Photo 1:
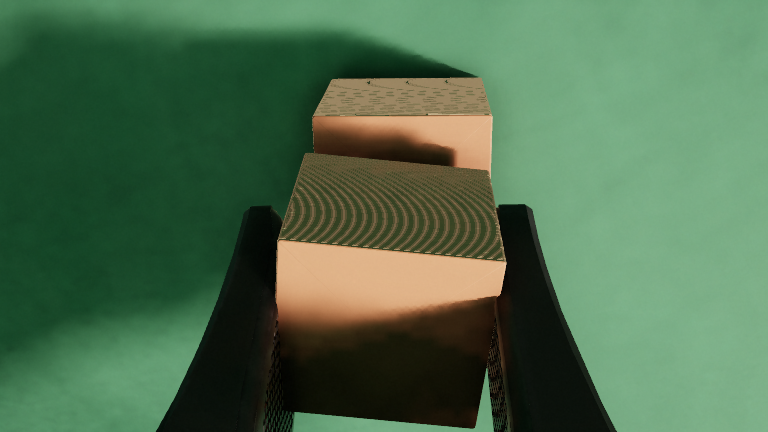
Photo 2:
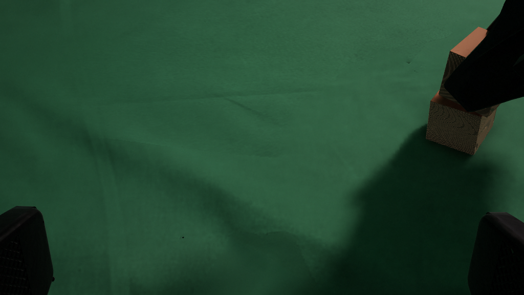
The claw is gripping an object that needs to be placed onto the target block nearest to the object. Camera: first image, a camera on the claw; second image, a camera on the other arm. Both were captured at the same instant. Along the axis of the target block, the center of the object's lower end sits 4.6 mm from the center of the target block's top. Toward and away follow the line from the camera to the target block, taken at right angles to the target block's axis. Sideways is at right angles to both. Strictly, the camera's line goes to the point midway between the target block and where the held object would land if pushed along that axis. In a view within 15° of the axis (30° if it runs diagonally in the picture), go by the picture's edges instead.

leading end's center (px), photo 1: (389, 238)
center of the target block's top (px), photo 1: (402, 197)
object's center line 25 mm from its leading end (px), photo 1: (383, 322)
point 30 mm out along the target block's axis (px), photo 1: (395, 272)
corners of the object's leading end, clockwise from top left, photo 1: (304, 151), (489, 169), (465, 316), (297, 300)
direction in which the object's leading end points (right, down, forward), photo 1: [0.04, -0.47, 0.88]
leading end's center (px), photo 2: (475, 92)
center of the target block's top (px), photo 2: (466, 94)
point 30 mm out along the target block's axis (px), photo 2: (473, 49)
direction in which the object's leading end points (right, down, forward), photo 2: [0.04, 0.70, 0.71]
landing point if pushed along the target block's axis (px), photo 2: (474, 99)
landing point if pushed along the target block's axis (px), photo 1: (390, 227)

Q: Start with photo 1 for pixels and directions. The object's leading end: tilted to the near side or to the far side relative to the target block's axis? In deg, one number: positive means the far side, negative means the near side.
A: -6

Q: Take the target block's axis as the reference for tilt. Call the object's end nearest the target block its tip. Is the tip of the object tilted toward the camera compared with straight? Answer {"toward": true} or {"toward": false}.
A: {"toward": true}

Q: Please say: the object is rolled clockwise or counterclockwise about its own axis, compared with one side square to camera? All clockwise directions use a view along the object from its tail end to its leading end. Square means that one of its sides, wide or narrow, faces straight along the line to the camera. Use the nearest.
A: clockwise

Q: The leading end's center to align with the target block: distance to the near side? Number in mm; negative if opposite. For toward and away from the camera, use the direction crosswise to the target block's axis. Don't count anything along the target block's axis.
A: 6.0

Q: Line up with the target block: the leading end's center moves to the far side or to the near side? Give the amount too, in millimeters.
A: near side, 6.0 mm

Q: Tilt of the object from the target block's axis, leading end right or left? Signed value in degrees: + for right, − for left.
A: -1

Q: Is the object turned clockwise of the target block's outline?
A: Yes.
